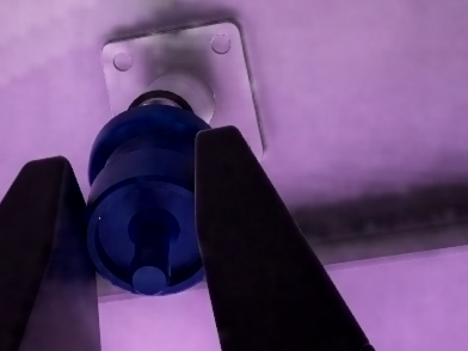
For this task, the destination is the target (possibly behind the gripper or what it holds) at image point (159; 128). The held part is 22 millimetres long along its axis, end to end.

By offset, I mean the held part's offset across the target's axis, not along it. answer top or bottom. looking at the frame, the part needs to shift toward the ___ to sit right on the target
top

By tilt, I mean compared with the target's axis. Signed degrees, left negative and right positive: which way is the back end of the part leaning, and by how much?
+8°

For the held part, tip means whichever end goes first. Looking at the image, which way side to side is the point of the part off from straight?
Left

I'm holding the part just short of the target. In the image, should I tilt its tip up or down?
Down

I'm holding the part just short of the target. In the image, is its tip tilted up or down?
Up

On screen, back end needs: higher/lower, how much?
Higher, 15°

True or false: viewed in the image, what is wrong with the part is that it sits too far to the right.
True

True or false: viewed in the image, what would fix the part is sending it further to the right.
False
